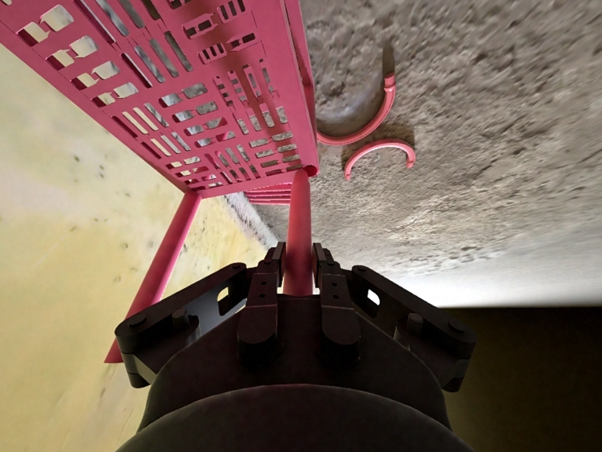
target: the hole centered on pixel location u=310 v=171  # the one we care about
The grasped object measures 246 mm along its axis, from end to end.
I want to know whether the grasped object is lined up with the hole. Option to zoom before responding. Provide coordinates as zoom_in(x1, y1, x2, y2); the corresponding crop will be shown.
zoom_in(250, 120, 350, 220)
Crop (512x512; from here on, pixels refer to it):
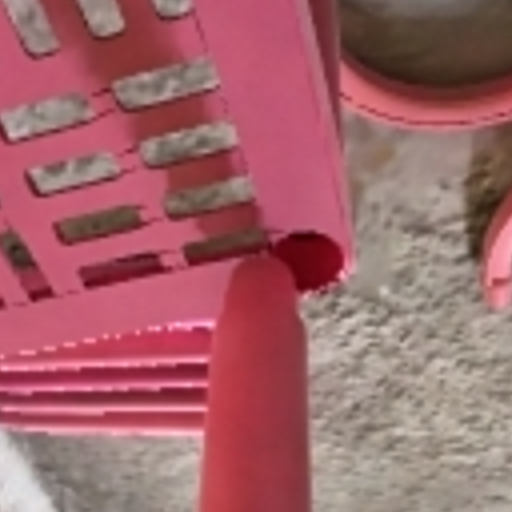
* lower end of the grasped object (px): x=261, y=283
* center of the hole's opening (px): x=305, y=262
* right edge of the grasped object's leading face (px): x=294, y=283
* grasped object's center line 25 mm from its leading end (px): x=259, y=339
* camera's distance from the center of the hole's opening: 26.0 cm
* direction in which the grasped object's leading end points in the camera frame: [0.02, -0.76, 0.65]
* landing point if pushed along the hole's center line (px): x=261, y=271
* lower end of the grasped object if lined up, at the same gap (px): x=306, y=275

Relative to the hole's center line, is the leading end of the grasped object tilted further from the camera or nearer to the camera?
further

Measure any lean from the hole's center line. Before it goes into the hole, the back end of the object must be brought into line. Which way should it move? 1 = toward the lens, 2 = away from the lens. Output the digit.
2

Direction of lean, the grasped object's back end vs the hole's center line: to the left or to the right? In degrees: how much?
0°

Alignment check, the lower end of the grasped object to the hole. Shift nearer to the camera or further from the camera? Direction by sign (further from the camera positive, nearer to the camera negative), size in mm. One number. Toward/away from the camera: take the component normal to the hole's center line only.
-3

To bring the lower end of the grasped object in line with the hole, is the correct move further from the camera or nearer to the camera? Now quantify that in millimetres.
3 mm nearer
